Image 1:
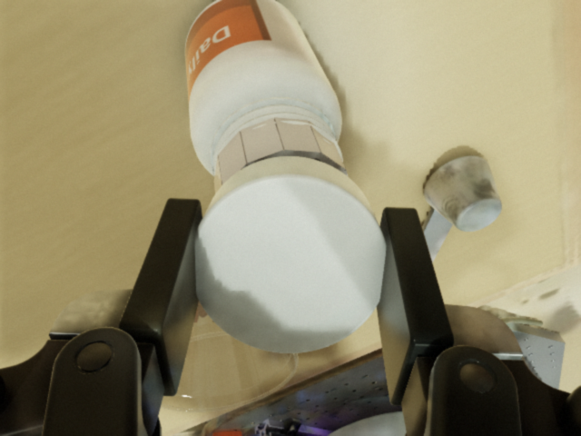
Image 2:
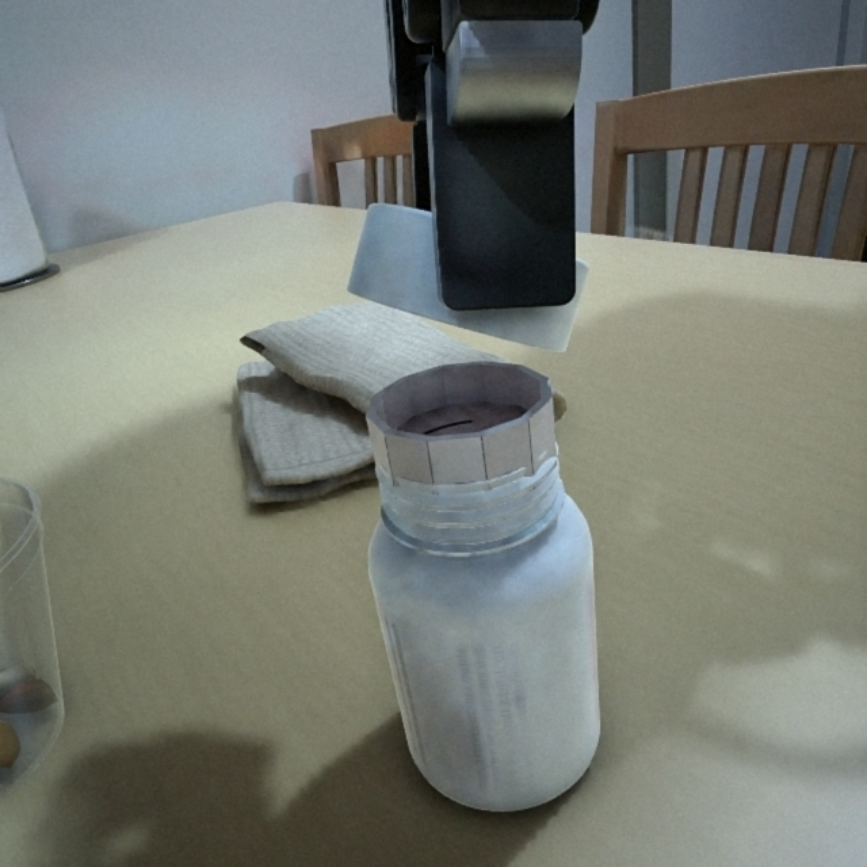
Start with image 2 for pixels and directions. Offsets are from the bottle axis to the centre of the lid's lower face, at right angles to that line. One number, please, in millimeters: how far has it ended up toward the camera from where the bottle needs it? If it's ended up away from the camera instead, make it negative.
-2.3 mm
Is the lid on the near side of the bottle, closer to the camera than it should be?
No
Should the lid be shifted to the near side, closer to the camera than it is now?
Yes
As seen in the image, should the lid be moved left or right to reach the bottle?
Left
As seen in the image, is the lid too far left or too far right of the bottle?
Too far right
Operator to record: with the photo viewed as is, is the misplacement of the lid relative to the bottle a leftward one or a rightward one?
Rightward
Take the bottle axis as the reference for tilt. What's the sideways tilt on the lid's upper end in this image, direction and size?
Right, 23°
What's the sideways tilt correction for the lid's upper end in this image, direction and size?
Left, 23°
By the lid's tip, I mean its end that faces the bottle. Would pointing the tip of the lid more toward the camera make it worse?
Yes
